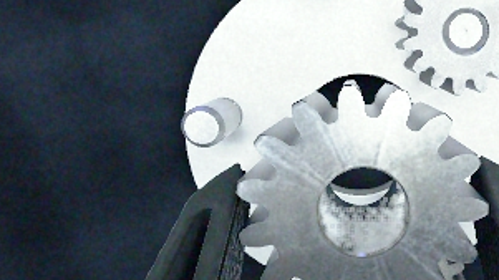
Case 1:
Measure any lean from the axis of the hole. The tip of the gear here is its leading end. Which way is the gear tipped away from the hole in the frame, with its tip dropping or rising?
dropping
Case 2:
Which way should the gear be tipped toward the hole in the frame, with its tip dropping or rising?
rising
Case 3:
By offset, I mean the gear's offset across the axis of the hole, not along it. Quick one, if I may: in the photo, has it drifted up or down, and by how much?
Up, 7 mm
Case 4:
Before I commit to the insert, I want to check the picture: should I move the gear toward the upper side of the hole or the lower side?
Move it toward the lower side in the picture.
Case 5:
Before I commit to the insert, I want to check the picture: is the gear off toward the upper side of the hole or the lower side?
It's off toward the upper side in the picture.
